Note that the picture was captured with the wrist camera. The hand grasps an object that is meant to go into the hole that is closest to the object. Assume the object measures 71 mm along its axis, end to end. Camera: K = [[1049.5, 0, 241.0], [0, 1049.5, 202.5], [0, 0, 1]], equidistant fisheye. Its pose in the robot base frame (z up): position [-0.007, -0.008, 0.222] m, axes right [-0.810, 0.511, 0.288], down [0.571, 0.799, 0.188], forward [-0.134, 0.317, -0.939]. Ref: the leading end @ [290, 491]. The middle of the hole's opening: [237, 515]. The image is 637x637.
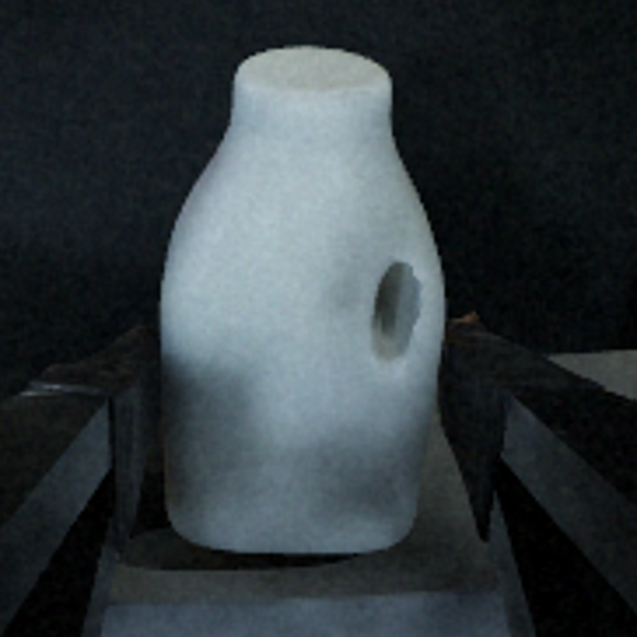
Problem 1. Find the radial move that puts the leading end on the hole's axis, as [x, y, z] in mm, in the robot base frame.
[7.0, -3.9, -3.9]
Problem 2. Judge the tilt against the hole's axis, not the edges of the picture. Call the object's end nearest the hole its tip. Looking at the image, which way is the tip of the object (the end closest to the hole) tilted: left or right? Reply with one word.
left
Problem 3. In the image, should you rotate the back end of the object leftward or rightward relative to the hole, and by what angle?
Leftward, 3°
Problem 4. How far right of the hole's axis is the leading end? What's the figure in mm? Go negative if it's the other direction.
8.8
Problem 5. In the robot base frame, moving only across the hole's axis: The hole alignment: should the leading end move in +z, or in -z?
-z
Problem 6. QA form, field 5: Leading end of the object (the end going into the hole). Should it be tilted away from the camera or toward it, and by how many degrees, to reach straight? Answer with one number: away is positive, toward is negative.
-15°
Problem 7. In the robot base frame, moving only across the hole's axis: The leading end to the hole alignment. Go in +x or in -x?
+x
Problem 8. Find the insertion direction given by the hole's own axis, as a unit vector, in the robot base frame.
[0.49, 0.87, 0.00]
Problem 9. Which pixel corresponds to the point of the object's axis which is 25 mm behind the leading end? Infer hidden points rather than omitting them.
[297, 367]
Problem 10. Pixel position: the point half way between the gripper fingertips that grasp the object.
[298, 342]
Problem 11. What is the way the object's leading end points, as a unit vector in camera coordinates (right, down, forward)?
[-0.02, 0.89, 0.46]
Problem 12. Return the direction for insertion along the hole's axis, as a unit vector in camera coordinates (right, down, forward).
[0.05, 0.98, 0.21]
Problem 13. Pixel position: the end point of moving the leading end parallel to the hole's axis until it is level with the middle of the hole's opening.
[291, 517]
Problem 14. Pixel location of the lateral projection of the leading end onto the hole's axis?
[236, 489]
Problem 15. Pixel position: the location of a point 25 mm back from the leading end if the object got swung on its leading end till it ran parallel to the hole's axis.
[285, 346]
